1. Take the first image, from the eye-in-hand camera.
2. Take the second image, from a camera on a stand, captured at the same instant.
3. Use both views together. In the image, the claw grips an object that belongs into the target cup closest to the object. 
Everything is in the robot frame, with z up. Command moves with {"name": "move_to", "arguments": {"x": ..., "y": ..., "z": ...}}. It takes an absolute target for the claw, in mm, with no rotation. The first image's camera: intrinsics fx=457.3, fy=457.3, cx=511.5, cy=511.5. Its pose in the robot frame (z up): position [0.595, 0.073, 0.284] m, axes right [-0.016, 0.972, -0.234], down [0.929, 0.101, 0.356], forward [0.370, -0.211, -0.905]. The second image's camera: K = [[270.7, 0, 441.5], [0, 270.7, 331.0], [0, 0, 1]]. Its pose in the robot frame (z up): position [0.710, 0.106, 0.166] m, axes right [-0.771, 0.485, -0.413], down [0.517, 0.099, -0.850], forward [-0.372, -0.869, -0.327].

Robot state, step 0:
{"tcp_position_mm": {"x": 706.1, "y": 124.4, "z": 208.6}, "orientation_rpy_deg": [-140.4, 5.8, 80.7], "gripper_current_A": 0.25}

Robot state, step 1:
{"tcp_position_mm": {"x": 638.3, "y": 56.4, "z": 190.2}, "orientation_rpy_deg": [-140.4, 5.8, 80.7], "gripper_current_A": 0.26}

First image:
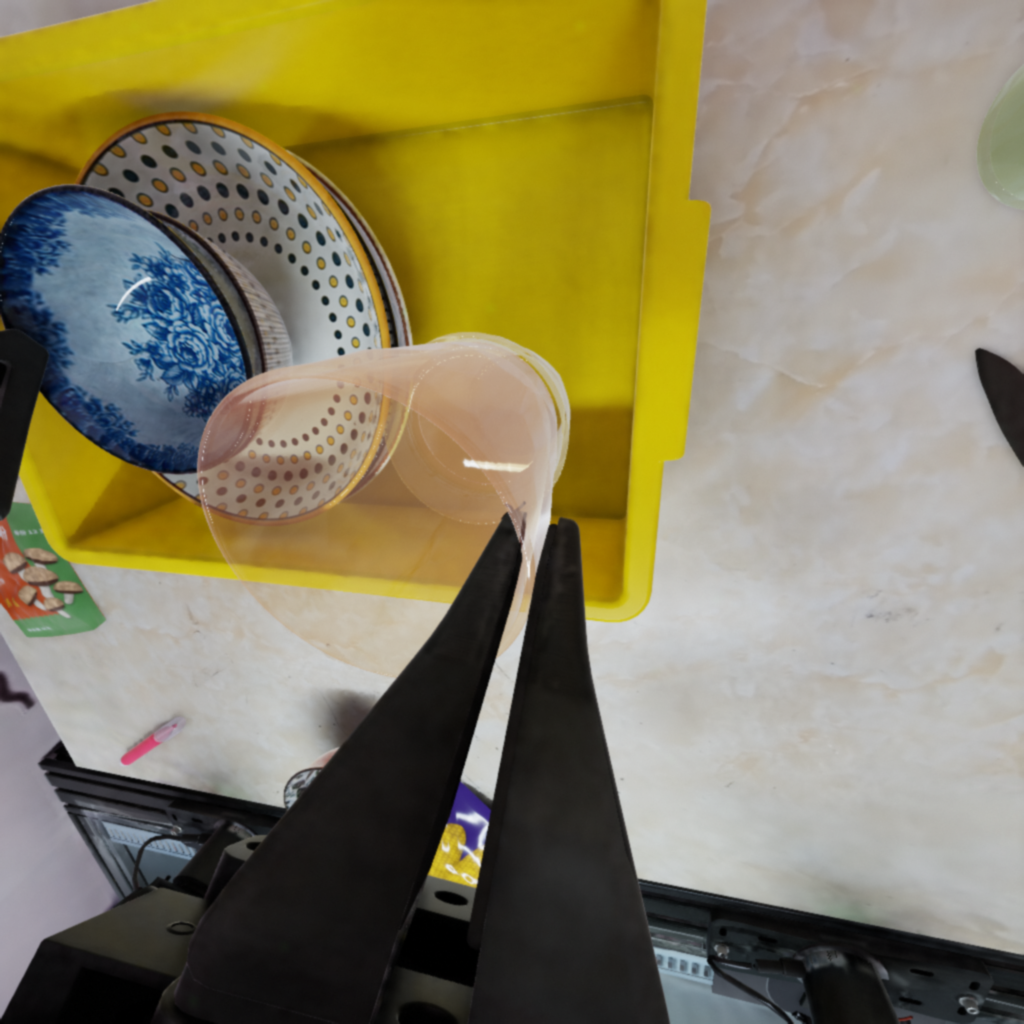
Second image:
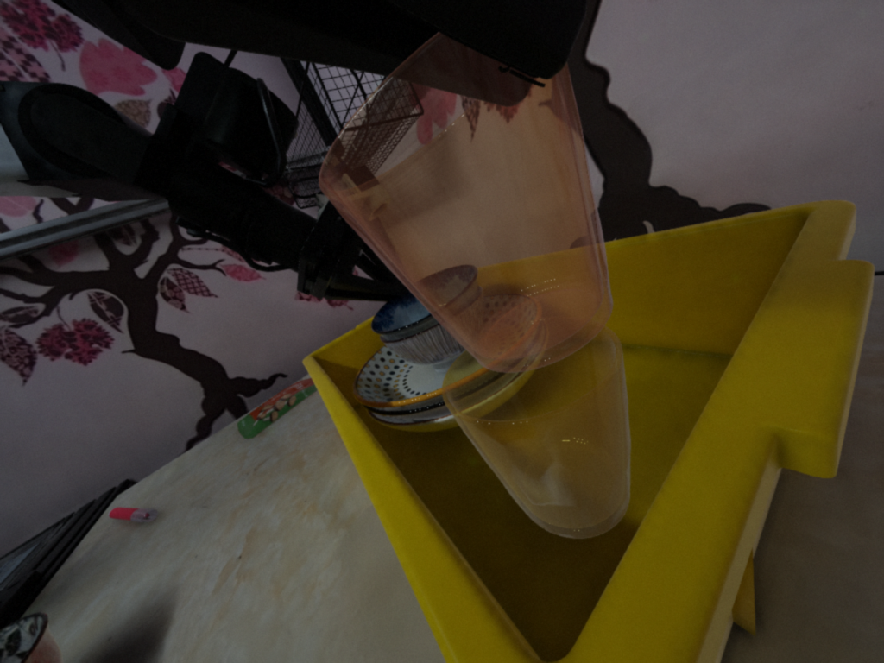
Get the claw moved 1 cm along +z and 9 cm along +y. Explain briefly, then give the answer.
Now at {"x": 638.3, "y": 56.4, "z": 190.2}
Move by {"x": 0.0, "y": 90.0, "z": 10.0}
x: 638.3 + 0.0 = 638.3
y: 56.4 + 90.0 = 146.4
z: 190.2 + 10.0 = 200.2
Answer: {"name": "move_to", "arguments": {"x": 638.3, "y": 146.4, "z": 200.2}}

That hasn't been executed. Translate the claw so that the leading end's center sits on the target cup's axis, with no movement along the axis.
{"name": "move_to", "arguments": {"x": 646.8, "y": 47.6, "z": 190.2}}
